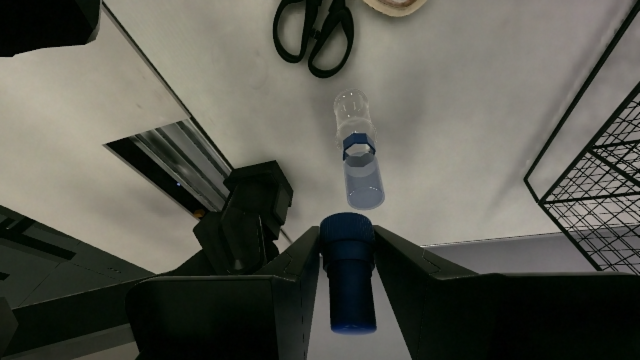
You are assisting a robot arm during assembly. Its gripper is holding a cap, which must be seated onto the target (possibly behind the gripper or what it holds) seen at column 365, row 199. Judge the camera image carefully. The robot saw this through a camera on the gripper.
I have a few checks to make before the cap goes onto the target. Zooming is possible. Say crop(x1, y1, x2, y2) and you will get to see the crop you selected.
crop(230, 110, 480, 360)
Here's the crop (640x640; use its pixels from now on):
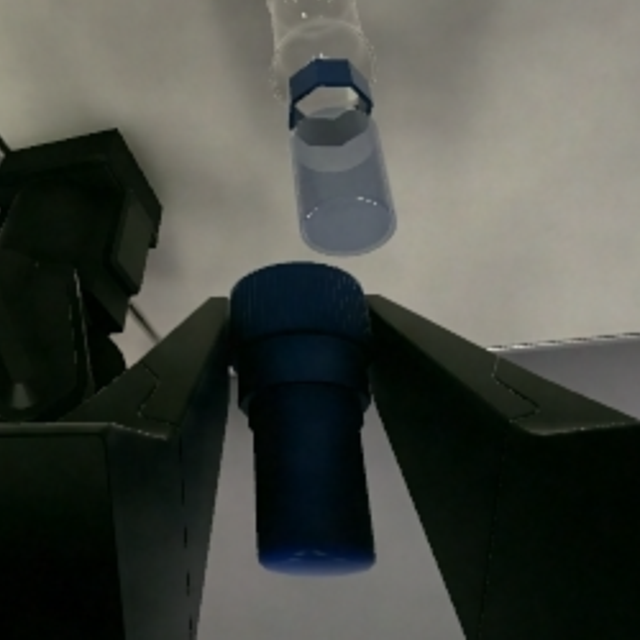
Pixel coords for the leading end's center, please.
(295, 299)
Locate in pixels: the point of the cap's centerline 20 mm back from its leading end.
(303, 396)
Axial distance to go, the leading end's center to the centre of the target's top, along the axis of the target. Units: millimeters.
12 mm
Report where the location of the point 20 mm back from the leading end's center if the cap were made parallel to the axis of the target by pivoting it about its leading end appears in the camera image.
(301, 395)
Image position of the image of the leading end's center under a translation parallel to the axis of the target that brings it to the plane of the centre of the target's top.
(292, 254)
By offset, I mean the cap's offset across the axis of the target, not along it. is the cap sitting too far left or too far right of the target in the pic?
too far left
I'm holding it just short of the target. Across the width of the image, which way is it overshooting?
To the left.
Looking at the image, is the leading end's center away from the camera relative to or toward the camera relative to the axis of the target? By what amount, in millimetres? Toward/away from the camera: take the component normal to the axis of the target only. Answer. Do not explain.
7 mm away
